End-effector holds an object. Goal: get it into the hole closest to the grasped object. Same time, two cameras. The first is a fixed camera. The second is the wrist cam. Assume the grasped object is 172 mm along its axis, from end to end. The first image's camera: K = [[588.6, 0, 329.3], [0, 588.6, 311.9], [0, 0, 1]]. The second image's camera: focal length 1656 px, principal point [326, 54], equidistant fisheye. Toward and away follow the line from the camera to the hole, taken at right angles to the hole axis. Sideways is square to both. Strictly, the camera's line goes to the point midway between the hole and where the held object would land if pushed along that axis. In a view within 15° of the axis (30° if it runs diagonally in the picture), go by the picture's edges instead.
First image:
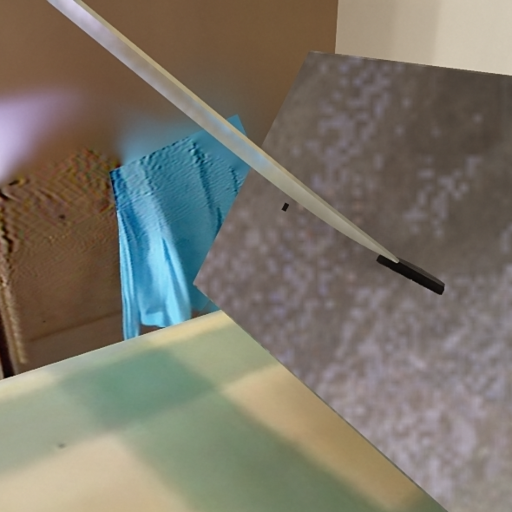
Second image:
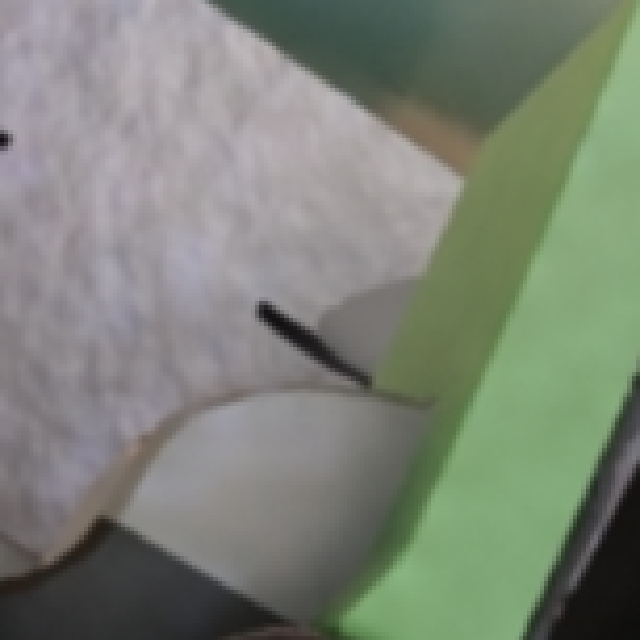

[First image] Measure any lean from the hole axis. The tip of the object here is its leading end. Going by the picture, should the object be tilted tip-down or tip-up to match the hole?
tip-up

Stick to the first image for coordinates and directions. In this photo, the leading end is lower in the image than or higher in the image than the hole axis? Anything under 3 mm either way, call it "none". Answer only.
none

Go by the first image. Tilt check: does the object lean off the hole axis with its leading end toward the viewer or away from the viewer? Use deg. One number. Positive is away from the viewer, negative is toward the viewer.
4

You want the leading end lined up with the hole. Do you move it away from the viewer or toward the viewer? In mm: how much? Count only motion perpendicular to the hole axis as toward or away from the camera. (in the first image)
toward, 3.7 mm

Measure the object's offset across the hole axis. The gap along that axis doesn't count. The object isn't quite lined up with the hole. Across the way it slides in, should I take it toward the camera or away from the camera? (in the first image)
toward
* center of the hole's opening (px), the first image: [410, 270]
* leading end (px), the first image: [385, 255]
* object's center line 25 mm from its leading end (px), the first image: [286, 186]
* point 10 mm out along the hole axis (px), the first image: [371, 249]
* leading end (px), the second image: [356, 366]
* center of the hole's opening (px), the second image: [319, 350]
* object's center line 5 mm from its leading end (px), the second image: [369, 360]
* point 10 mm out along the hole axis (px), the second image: [352, 335]
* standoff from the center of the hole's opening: 3.1 mm
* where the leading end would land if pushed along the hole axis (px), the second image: [345, 370]
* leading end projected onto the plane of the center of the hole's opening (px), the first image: [396, 262]

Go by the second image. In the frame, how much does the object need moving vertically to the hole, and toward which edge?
3.2 mm, toward the top edge

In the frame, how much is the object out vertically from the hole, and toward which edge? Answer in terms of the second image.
3.2 mm, toward the bottom edge
